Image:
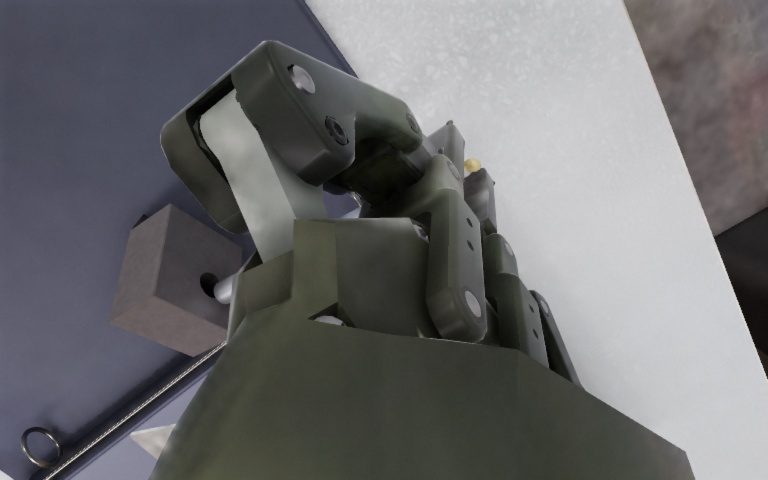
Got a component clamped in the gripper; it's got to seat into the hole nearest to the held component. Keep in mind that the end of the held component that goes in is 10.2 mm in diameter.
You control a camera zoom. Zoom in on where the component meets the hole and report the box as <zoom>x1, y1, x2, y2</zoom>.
<zoom>170, 250, 270, 350</zoom>
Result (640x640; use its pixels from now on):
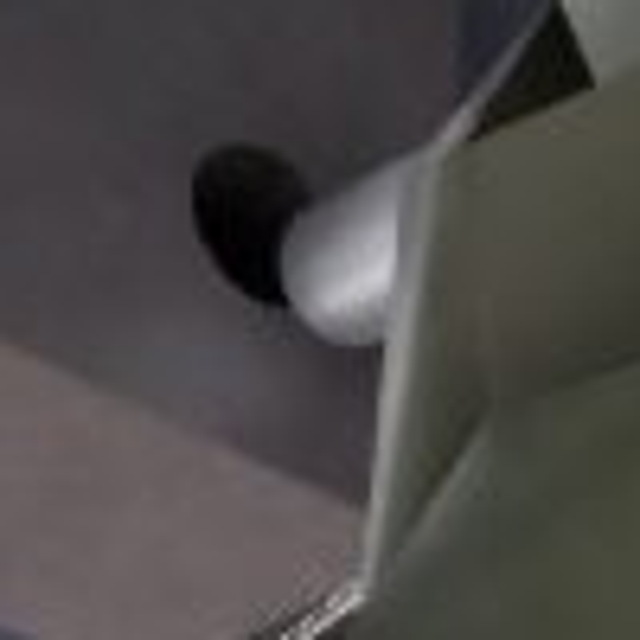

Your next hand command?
Tilt the component's rear end 6 deg further from the camera, pivoting on its leading end. Move the component 6 mm toward the top of the picture and 1 mm nearer to the camera. Then guide it straight in.

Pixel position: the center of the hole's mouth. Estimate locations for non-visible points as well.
(263,225)

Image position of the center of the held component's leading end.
(334,279)

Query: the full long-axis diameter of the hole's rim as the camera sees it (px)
180

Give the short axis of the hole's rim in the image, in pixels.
121

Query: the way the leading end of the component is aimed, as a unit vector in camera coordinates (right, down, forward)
[-0.79, 0.38, 0.48]

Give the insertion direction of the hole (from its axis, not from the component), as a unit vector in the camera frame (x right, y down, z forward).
[-0.82, 0.43, 0.39]

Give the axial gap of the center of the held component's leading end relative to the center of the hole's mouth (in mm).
2

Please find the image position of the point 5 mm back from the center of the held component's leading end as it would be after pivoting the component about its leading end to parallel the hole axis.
(385,250)
